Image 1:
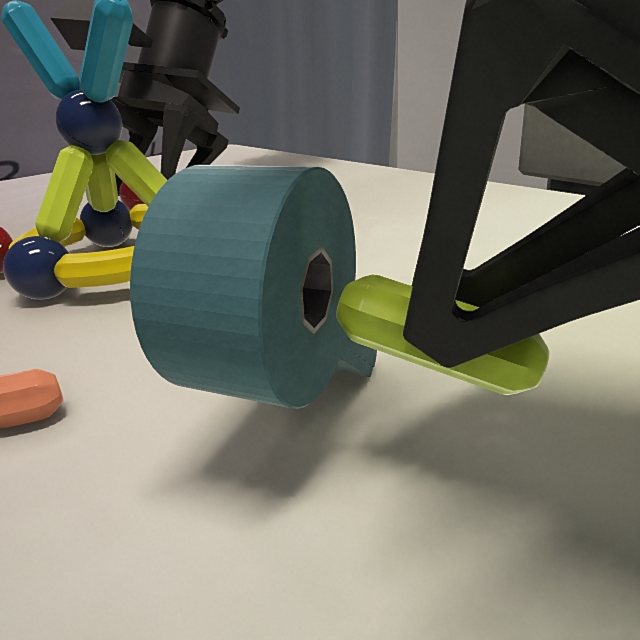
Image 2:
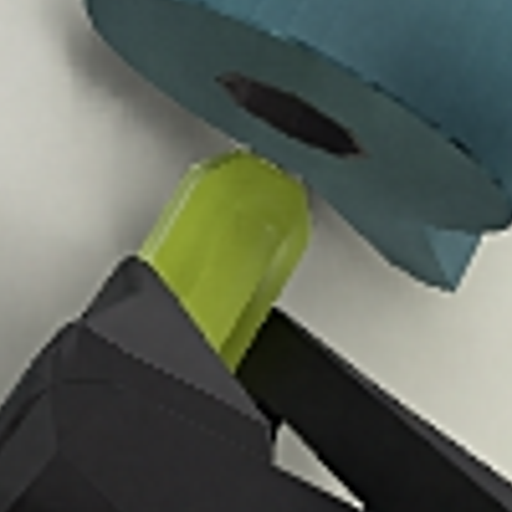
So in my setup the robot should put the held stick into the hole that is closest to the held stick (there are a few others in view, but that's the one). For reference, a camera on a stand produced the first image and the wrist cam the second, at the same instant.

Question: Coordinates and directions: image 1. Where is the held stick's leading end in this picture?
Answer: [342, 300]

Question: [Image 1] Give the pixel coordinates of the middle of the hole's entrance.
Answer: [317, 290]

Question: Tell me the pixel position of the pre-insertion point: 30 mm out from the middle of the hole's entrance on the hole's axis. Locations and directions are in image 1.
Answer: [426, 302]

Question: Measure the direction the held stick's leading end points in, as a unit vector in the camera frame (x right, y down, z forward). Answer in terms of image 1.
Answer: [-0.92, -0.32, 0.22]

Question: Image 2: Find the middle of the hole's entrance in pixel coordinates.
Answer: [292, 117]

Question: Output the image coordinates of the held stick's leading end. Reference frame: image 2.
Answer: [271, 166]

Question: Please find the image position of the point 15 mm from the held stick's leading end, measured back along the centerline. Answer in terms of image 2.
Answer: [216, 261]

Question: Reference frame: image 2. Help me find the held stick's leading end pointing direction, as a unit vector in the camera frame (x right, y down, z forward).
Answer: [0.51, -0.86, 0.01]

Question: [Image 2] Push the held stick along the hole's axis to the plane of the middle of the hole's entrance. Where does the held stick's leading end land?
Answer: [293, 125]

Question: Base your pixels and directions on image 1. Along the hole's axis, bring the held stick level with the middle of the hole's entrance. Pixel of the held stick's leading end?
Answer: [320, 298]

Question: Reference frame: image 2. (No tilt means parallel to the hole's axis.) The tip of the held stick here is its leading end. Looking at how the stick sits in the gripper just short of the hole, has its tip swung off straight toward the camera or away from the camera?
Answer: Its tip has swung 14° toward the camera.

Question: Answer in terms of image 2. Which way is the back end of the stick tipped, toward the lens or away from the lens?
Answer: Away from the lens

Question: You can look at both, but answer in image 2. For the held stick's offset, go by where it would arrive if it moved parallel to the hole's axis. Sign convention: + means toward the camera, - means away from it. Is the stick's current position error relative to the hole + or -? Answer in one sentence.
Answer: The error is -.

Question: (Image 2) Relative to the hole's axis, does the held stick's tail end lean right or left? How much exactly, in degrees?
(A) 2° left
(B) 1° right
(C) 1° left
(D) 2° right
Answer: A

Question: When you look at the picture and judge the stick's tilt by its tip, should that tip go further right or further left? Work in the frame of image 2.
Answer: The tip should go further left.

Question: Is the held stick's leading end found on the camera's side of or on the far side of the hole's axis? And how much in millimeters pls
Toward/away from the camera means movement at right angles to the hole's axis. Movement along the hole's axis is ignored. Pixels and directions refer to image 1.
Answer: 2.8 mm to the far side

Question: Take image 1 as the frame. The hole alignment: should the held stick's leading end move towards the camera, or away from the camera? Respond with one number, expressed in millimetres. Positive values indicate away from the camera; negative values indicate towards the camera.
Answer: -2.8
